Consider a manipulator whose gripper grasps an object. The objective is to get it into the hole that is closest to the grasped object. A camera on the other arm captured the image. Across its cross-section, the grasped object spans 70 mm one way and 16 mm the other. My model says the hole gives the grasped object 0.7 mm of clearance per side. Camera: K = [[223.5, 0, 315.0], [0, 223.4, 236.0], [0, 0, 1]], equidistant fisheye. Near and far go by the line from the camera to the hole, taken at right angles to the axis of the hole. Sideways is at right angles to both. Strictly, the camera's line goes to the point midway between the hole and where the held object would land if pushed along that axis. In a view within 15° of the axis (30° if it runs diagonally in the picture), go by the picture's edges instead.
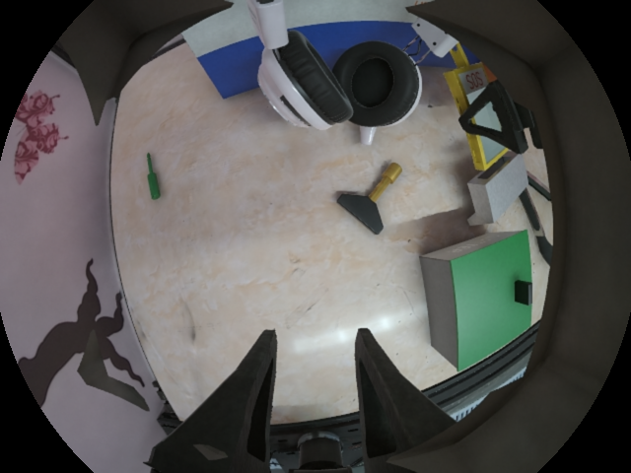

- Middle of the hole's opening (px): [495, 166]
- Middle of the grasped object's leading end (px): [493, 159]
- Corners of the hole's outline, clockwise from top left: [476, 178], [502, 156], [512, 156], [487, 179]
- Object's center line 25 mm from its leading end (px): [488, 140]
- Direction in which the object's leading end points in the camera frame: [0.49, 0.77, 0.41]
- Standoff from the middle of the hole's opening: 9.5 mm
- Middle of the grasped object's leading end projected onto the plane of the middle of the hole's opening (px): [495, 166]
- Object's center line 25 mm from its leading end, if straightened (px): [487, 141]
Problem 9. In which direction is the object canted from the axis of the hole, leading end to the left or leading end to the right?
Left
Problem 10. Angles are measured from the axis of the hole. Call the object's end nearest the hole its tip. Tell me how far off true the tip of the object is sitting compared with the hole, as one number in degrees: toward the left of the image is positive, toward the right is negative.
5°
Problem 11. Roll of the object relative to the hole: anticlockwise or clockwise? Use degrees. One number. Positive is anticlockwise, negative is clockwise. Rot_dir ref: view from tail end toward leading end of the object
1
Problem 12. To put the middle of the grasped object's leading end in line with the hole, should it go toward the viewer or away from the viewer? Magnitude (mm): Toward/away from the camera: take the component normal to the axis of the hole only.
Unclear from this view: probably between 14.0 mm toward and 2.0 mm away. I'd look again from closer, or from another side.
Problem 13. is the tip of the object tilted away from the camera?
yes
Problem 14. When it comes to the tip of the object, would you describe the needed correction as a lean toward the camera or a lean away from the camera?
Toward
